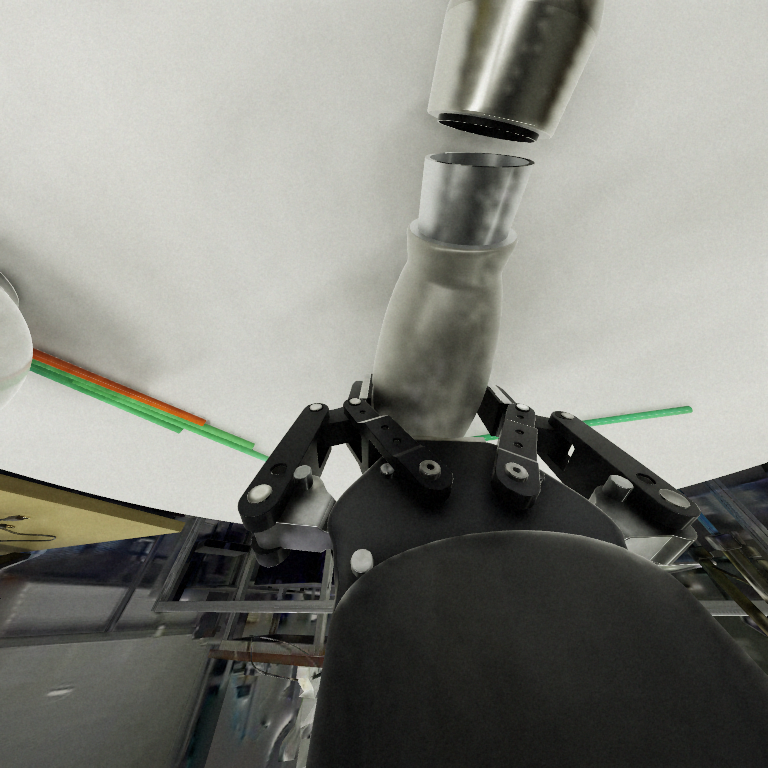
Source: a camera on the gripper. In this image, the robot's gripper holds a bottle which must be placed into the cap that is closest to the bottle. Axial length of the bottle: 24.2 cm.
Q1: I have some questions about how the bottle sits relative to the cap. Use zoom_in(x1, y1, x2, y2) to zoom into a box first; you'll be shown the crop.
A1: zoom_in(270, 0, 720, 450)
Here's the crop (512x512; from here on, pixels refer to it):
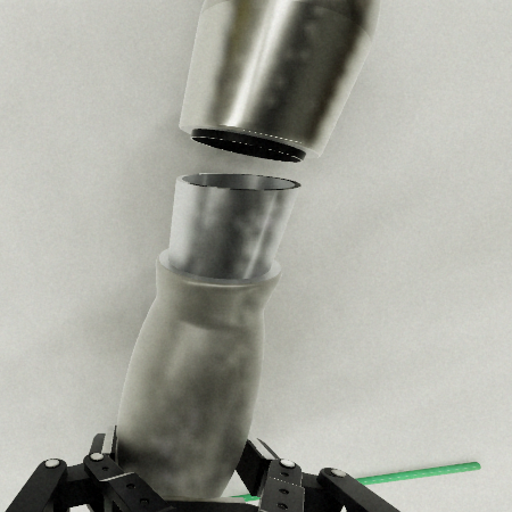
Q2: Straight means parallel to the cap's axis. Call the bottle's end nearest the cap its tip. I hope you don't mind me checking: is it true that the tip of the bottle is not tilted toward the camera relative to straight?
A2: No
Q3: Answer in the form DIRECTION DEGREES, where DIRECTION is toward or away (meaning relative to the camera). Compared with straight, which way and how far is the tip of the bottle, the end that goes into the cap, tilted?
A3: toward 6
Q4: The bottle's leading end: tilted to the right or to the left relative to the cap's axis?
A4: left
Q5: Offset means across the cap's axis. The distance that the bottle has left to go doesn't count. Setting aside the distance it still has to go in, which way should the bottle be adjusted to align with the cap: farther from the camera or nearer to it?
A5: Farther
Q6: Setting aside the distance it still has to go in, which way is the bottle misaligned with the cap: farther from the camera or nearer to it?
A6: Nearer
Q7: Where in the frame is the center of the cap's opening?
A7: (245, 150)
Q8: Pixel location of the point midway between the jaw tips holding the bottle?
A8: (172, 437)
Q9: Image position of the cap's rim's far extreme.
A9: (244, 154)
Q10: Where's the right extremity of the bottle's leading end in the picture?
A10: (300, 184)
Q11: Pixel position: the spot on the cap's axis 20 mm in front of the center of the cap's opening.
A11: (219, 230)
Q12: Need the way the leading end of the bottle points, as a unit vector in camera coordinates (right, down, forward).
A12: [0.01, -0.65, -0.76]
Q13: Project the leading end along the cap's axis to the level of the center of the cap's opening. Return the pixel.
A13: (249, 141)
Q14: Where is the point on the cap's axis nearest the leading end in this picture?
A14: (235, 181)
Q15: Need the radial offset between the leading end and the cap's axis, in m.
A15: 0.0227
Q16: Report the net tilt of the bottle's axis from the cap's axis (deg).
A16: 9
